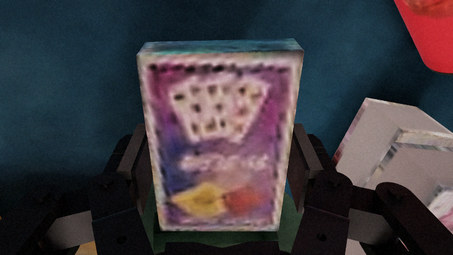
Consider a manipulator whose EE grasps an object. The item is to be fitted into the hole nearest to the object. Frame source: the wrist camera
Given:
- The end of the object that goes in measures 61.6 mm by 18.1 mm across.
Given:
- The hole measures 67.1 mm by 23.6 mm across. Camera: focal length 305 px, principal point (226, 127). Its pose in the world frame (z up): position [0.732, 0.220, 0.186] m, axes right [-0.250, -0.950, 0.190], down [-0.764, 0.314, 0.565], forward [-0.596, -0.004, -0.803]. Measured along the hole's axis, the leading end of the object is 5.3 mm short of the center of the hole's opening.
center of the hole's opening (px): (215, 225)
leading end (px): (220, 219)
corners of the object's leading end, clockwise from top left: (166, 207), (273, 206), (279, 232), (160, 233)
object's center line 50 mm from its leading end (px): (220, 141)
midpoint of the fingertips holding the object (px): (220, 141)
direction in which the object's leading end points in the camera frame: [-0.01, 0.87, 0.50]
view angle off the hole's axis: 39°
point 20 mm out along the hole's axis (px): (220, 200)
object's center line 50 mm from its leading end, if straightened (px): (233, 146)
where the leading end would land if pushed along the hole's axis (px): (219, 225)
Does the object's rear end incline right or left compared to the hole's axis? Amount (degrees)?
left, 7°
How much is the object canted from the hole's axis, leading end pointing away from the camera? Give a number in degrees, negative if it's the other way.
-3
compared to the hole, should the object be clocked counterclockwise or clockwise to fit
counterclockwise
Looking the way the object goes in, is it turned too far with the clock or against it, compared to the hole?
With it
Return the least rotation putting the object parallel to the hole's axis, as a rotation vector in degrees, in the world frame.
[-2, -5, -6]
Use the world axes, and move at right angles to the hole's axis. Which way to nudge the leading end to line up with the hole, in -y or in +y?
+y
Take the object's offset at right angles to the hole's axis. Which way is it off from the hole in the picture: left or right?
Right
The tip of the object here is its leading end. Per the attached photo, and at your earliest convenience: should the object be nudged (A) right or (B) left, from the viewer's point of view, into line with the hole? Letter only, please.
B
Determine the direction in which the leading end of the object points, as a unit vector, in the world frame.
[-0.96, 0.28, 0.09]
